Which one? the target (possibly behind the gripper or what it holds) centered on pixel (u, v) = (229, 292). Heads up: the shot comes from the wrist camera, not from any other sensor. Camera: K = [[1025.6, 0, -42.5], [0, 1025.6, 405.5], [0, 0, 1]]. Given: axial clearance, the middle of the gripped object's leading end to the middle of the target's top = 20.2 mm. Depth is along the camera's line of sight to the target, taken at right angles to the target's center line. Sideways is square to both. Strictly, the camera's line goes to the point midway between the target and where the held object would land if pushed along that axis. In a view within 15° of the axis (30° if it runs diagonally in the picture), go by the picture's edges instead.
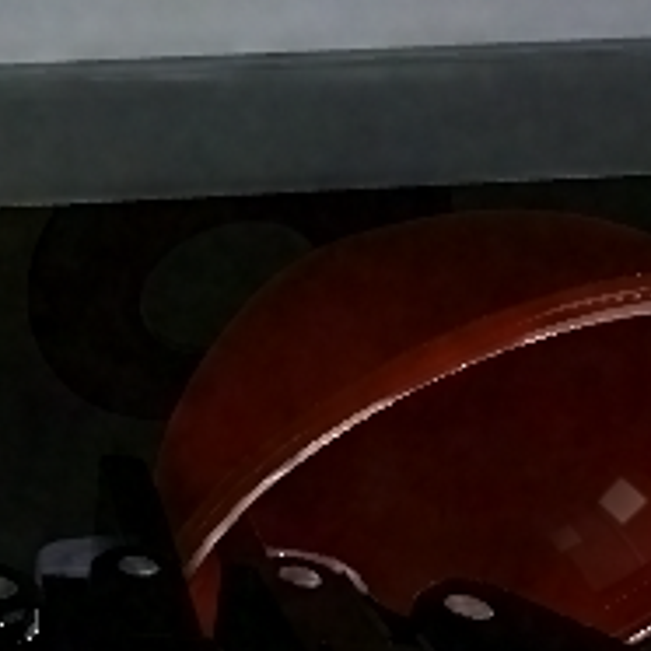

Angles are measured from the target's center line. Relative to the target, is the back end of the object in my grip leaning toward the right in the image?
Yes

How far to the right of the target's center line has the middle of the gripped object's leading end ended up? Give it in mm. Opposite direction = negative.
+16.9

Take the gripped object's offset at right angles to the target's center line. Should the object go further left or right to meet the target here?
left

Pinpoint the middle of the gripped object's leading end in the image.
x=345, y=336

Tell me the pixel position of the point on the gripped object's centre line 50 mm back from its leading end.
x=484, y=548

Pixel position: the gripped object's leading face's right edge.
x=484, y=270

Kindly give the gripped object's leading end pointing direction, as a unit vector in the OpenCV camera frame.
[-0.17, -0.71, 0.69]

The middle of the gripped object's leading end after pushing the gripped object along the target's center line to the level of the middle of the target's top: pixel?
x=313, y=266
